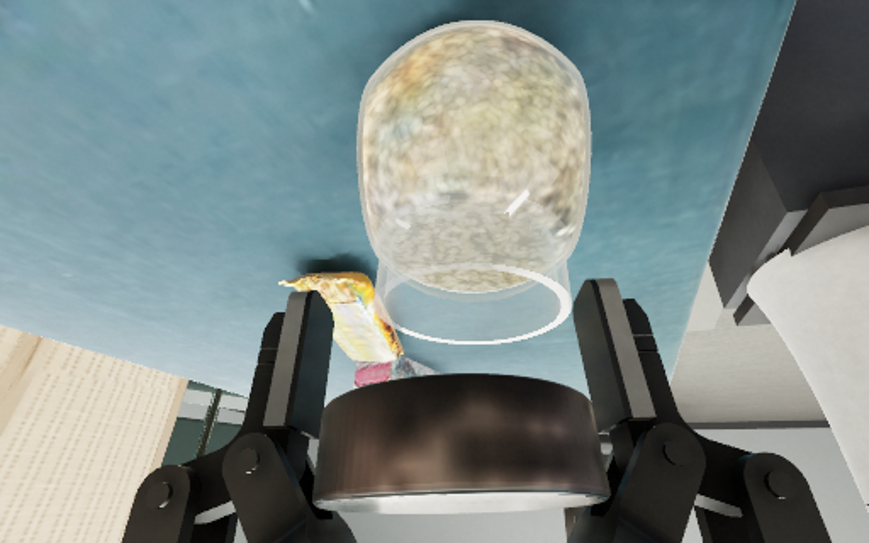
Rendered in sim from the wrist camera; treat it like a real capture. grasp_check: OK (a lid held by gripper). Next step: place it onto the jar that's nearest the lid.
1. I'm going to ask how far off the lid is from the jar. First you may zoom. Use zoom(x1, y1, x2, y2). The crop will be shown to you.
zoom(140, 23, 660, 543)
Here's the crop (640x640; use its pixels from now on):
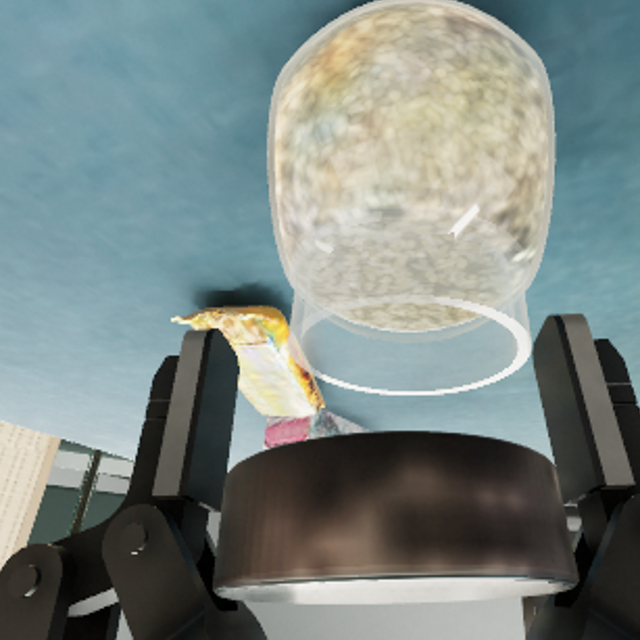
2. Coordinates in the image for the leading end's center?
[388, 483]
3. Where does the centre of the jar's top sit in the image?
[407, 355]
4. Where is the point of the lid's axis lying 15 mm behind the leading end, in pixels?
[392, 565]
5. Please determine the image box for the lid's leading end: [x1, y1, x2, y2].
[225, 428, 555, 515]
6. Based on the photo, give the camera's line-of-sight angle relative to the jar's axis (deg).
66°
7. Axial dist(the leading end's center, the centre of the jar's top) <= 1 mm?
No
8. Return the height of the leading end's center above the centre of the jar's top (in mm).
32.8 mm
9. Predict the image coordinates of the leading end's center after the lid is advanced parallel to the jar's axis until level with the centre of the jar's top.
[391, 339]
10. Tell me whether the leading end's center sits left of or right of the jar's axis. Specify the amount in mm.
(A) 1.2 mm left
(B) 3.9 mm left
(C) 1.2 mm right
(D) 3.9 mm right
B
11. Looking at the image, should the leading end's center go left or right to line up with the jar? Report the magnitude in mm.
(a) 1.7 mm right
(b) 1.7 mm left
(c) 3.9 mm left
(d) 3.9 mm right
d
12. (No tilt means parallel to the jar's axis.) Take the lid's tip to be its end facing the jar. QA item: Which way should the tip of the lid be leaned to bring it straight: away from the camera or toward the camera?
The tip should be leaned 4° toward the camera.
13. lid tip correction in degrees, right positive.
4
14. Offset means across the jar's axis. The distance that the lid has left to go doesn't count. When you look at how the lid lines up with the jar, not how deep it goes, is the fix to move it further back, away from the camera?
Yes
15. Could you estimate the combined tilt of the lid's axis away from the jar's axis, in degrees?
5°
